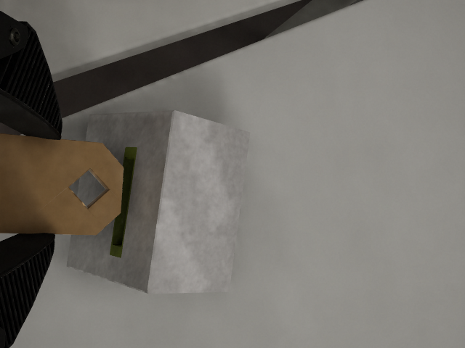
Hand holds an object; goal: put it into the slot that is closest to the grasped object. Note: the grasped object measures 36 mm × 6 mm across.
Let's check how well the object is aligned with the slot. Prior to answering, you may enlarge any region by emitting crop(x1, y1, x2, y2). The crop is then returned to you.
crop(0, 80, 220, 300)
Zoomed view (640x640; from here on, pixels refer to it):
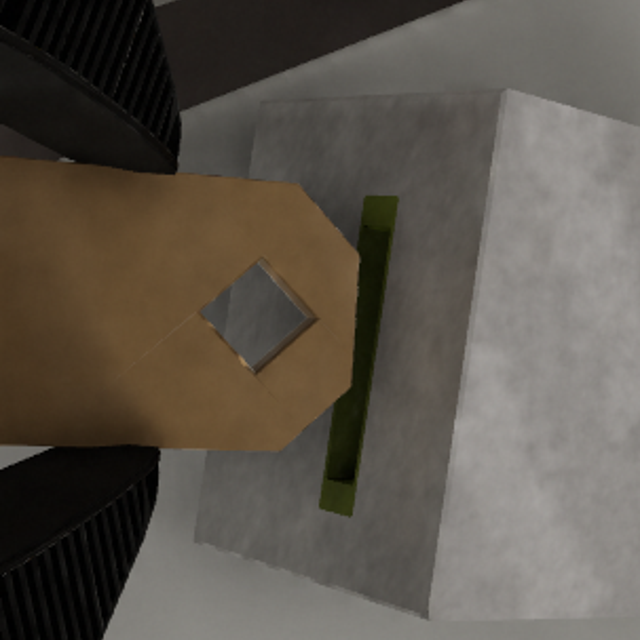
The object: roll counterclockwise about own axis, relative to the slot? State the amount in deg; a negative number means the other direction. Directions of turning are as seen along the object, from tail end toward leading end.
2
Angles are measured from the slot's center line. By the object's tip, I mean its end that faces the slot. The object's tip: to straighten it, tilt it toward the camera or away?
Away, by 21°.
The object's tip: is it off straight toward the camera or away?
Toward, by 21°.
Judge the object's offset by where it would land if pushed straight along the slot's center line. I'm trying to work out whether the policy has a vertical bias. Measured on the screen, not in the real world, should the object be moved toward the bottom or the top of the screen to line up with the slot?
Bottom
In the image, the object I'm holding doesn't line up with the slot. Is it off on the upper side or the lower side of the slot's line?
upper
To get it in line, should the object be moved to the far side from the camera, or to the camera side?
To the far side from the camera, 4.5 mm.
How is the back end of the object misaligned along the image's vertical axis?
Tilted down
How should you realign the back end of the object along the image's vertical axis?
Tilt it up
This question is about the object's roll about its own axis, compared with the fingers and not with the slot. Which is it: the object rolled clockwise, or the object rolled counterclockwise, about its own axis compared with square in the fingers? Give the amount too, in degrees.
1 degree counterclockwise
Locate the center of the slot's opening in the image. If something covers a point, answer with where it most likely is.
(358, 353)
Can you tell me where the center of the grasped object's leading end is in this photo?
(350, 320)
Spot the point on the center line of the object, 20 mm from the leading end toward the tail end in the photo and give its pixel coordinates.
(200, 311)
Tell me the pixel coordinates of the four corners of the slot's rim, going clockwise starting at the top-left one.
(363, 225), (391, 226), (353, 485), (326, 479)
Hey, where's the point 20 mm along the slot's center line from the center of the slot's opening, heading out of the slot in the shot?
(233, 337)
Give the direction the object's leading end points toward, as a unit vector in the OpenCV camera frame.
[0.90, 0.07, 0.43]
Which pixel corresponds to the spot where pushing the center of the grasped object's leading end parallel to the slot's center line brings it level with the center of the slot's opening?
(381, 324)
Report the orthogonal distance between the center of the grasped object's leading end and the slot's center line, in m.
0.0063
